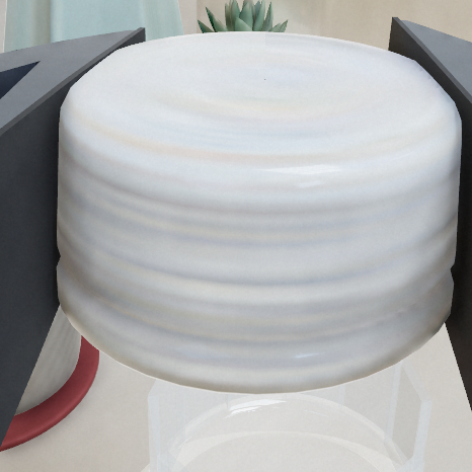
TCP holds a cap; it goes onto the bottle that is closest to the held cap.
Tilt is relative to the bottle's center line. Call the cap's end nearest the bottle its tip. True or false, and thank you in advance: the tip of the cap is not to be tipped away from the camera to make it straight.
False
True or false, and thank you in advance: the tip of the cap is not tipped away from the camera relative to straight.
True
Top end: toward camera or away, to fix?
toward
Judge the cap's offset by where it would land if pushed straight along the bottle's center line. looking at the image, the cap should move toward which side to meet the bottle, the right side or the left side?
the right side
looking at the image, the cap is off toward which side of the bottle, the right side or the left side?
the left side
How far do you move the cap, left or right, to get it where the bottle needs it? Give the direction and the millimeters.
4 mm right
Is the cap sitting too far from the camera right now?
No
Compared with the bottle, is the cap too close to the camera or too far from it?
Too close
